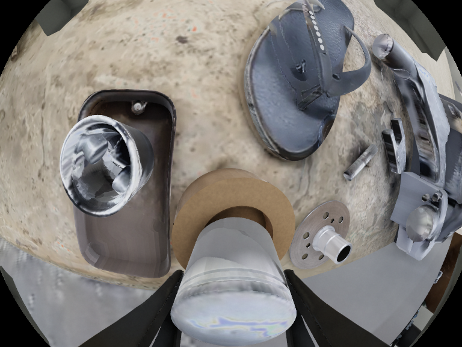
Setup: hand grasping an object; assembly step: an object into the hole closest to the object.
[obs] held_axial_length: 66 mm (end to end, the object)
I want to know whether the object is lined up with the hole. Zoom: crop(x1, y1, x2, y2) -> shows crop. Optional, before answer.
crop(100, 117, 330, 347)
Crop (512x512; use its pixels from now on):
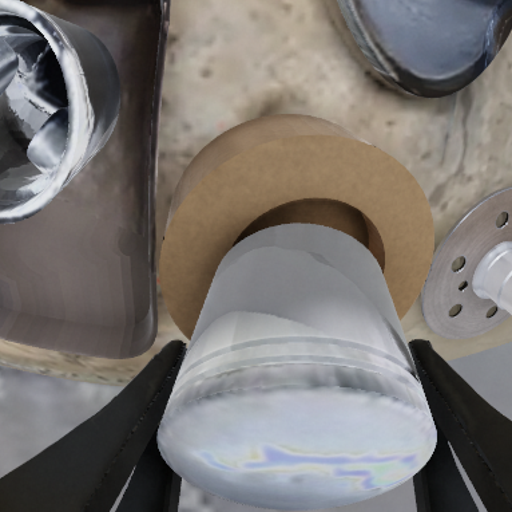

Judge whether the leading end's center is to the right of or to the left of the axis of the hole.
left

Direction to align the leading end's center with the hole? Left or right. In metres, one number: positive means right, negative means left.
0.0058

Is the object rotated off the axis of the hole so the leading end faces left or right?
right

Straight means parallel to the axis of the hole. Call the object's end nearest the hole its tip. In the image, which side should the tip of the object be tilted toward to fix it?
Left

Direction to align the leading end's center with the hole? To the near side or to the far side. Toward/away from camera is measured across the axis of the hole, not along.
near side
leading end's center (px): (298, 301)
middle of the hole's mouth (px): (307, 277)
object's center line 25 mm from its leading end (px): (299, 354)
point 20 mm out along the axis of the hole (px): (323, 312)
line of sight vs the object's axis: 38°
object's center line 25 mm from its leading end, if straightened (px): (319, 351)
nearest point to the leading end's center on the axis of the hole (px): (314, 291)
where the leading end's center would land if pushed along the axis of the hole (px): (293, 286)
